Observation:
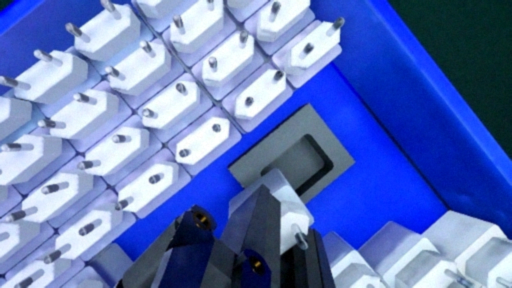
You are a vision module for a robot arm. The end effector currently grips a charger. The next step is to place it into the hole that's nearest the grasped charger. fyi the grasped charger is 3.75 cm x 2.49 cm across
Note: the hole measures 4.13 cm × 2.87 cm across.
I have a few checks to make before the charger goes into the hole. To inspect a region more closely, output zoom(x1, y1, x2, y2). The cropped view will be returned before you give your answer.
zoom(130, 58, 360, 288)
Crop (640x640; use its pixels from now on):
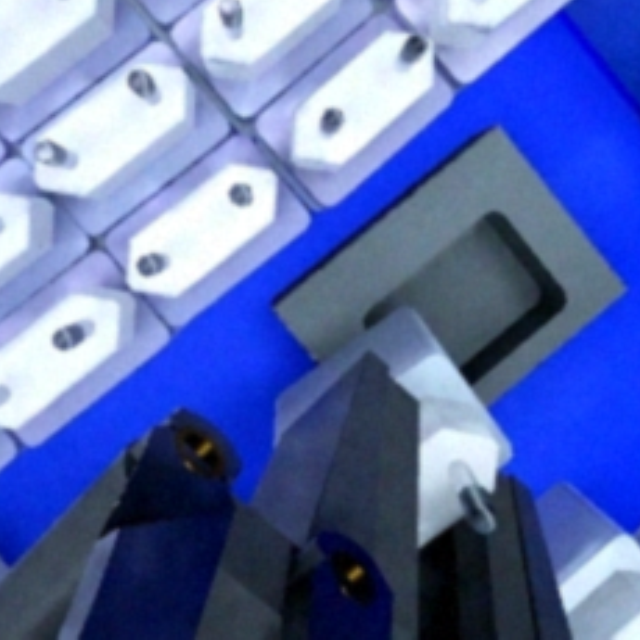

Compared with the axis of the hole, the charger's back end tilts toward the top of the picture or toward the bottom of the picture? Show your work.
Leading end at (371, 393)
50 mm back along its center line: (399, 480)
If it were straight, that would be at (405, 446)
The difference has a component of 34.7 px toward the bottom of the picture
At about 5.92 px/mm, that's 34.7 / 5.92 = 5.9 mm
Its back end leans asin(5.9 / 50) = 7° that way, so its leading end points toward the top of the picture
Final answer: Down

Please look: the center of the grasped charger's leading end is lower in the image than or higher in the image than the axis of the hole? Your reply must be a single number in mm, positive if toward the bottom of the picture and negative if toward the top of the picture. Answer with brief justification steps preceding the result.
Leading end at (371, 393), hole at (466, 310)
Gap along the axis ≈ 2.8 mm
Pushed straight in, it lands at (370, 391)
Its miss has a component of 79.7 px toward the bottom of the picture
Scale that way ≈ 4.39 px/mm
Offset = 79.7 / 4.39 = 18.2 mm
Final answer: 18.2

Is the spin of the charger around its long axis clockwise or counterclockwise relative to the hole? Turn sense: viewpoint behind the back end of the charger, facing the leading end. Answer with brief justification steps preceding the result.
Across its leading end, its midline runs from (303, 442) to (439, 344)
Matched to the hole, that would run from (306, 445) to (437, 341)
So it's rolled about 3° clockwise
Final answer: Clockwise

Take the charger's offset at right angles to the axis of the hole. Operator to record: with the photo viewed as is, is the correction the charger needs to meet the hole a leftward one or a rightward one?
Rightward

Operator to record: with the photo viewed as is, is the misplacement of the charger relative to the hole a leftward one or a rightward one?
Leftward

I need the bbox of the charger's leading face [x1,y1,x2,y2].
[270, 300, 470, 484]

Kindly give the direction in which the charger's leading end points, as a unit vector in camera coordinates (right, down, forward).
[-0.07, -0.13, 0.99]
